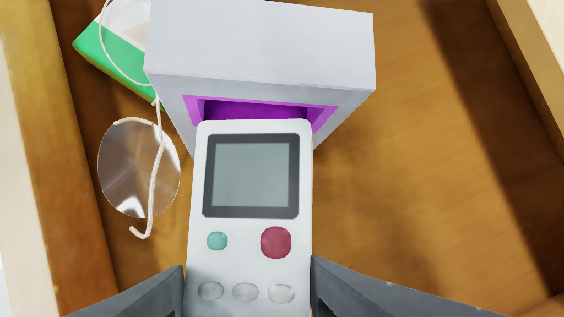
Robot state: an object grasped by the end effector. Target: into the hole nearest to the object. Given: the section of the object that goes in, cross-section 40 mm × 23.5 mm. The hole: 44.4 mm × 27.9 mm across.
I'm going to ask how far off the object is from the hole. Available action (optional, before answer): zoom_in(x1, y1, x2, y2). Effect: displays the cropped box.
zoom_in(100, 7, 410, 317)
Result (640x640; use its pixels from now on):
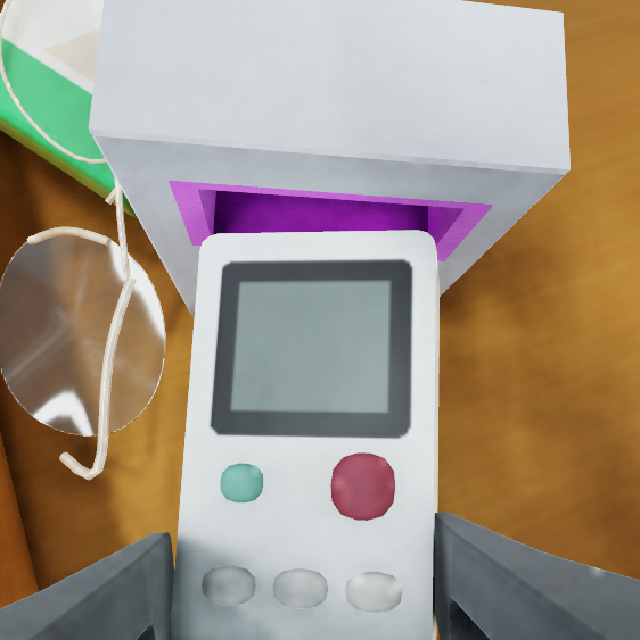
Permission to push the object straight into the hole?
No. Twist the object 15.3° clockwise, as seen from its tail end. Then push it straight in.
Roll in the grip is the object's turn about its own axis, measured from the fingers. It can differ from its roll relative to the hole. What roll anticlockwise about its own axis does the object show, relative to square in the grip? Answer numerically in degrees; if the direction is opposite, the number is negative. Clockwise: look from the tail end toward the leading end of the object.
11.8
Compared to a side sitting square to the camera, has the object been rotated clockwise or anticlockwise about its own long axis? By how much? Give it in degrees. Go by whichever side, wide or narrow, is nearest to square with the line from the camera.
anticlockwise, 11.2°
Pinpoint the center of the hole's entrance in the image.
(328, 227)
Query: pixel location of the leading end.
(329, 253)
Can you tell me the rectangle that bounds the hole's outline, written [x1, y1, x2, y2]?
[197, 188, 464, 256]
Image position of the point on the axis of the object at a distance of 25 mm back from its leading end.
(323, 389)
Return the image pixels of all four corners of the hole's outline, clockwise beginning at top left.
(197, 188), (464, 208), (428, 256), (212, 242)
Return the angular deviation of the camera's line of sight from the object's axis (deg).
72.4°
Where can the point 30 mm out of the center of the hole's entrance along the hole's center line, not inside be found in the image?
(322, 388)
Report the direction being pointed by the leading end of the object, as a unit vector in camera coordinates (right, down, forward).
[0.02, -0.98, 0.22]
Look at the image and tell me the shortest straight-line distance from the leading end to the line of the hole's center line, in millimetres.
0 mm
